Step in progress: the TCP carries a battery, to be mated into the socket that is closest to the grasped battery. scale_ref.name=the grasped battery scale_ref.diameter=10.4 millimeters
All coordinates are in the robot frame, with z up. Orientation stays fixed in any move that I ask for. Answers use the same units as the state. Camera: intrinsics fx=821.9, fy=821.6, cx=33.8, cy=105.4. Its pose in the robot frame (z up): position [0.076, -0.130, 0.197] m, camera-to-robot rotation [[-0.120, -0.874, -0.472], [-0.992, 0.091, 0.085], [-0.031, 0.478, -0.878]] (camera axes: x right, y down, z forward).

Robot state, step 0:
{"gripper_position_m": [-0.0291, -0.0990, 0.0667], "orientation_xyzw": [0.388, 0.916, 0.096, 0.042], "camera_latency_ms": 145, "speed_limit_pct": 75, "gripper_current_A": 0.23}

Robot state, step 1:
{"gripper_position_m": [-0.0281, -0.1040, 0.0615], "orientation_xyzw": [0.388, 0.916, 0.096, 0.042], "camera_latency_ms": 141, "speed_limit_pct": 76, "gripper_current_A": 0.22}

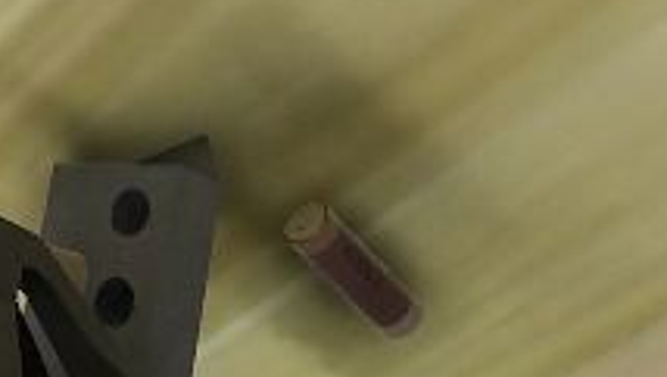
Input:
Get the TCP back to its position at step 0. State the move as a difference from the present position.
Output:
[-0.0010, 0.0050, 0.0052]

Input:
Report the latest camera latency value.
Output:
141 ms
